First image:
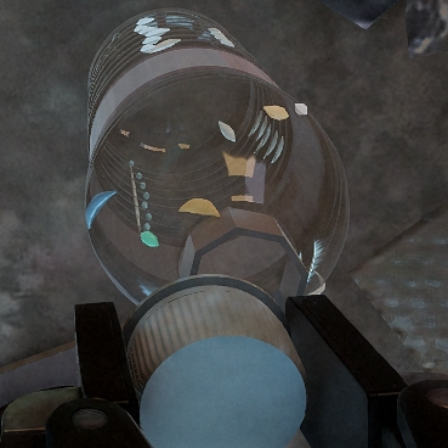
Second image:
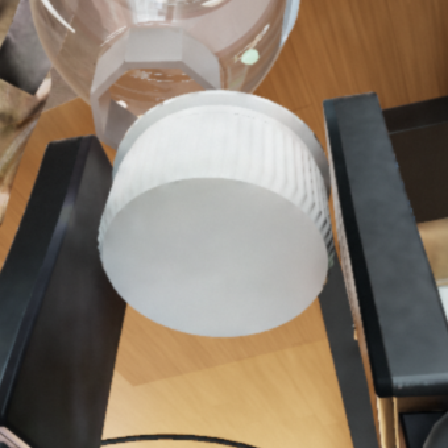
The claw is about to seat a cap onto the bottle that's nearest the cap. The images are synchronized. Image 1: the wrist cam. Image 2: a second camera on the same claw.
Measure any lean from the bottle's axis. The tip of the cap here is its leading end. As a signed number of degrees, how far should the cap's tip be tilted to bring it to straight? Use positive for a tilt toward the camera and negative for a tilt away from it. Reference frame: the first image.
-8°
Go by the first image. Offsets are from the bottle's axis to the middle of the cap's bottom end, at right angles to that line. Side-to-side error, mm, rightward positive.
-11.1 mm
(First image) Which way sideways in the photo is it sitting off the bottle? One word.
left
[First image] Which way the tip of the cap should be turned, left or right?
It should be turned to the right.
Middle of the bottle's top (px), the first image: [246, 285]
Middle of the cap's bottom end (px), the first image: [203, 350]
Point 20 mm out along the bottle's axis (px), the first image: [265, 332]
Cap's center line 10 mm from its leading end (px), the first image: [215, 385]
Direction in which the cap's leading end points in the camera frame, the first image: [-0.03, -0.33, 0.94]
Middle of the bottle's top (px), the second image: [157, 116]
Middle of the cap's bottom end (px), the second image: [221, 183]
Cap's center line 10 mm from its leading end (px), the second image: [216, 232]
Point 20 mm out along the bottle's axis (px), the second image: [151, 196]
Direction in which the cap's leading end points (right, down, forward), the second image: [0.06, -0.55, 0.84]
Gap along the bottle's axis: 22.1 mm
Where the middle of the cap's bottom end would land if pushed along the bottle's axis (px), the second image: [214, 94]
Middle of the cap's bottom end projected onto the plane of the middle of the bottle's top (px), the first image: [190, 295]
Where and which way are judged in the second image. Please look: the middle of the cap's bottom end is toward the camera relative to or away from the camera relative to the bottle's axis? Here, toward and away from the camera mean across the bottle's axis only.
Toward
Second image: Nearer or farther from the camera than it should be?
nearer
